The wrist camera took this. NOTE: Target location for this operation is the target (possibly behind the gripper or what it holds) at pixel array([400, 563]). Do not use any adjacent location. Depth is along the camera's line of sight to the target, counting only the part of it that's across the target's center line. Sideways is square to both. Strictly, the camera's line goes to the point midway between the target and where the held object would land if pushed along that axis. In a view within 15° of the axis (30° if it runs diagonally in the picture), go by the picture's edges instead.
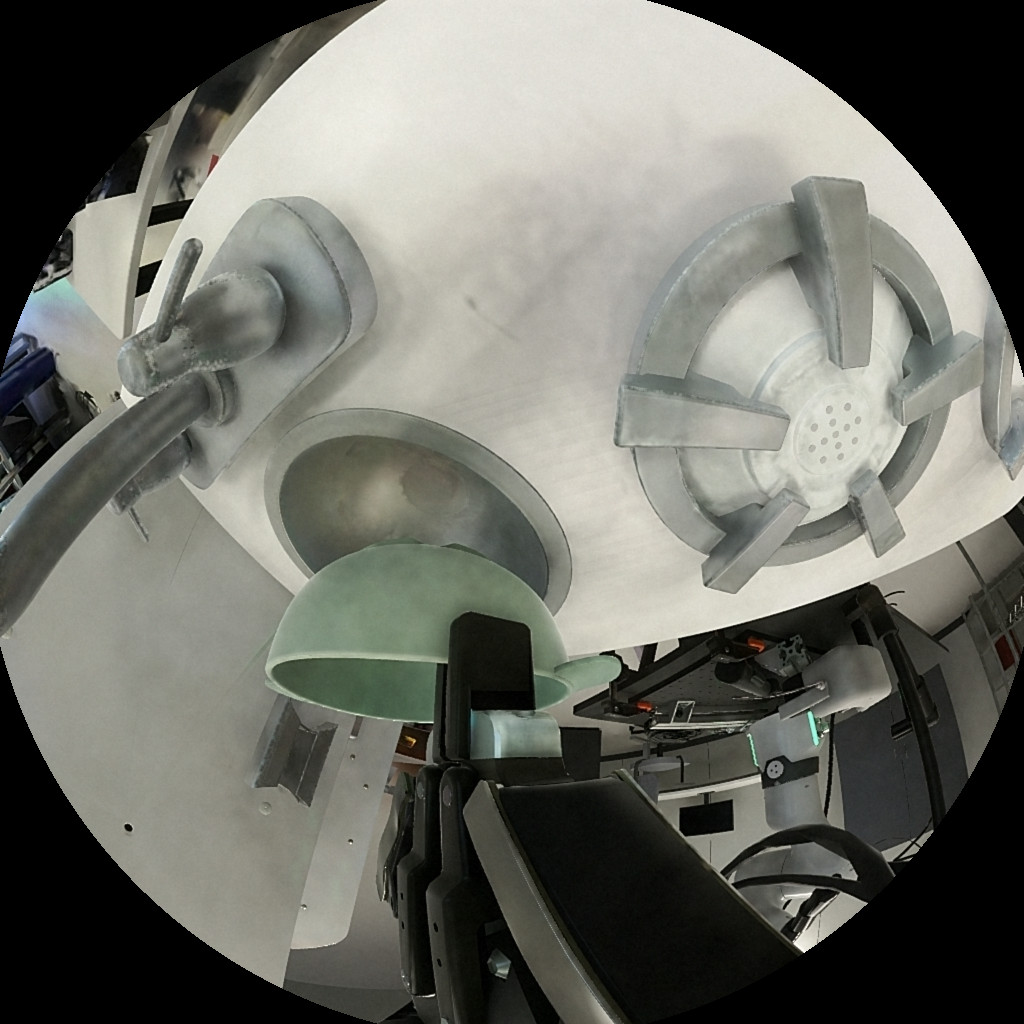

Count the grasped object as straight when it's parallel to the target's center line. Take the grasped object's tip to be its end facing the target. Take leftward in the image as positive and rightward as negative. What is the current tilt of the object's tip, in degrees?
15°
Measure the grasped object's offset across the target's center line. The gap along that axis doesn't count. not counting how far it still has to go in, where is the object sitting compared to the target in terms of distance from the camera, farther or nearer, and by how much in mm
nearer, 8 mm
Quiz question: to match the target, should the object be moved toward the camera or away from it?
Away from it
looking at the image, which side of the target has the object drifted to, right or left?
right
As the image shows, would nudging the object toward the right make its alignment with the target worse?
Yes
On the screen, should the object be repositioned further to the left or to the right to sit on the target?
It should be repositioned further to the left.
